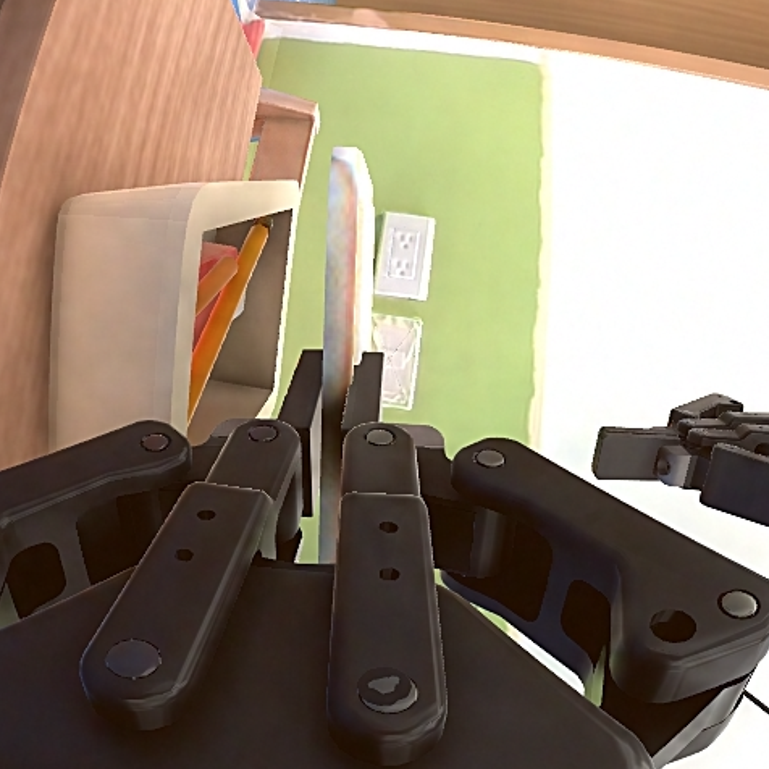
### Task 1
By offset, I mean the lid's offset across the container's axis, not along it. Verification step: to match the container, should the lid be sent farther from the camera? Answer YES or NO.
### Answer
YES

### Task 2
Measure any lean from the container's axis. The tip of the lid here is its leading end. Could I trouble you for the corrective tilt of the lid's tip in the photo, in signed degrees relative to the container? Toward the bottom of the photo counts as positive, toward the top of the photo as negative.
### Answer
-6°

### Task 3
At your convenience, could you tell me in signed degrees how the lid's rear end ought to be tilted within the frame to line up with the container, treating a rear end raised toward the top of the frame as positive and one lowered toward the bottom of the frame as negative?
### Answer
-6°

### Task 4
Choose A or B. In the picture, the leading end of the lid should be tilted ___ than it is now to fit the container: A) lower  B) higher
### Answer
B
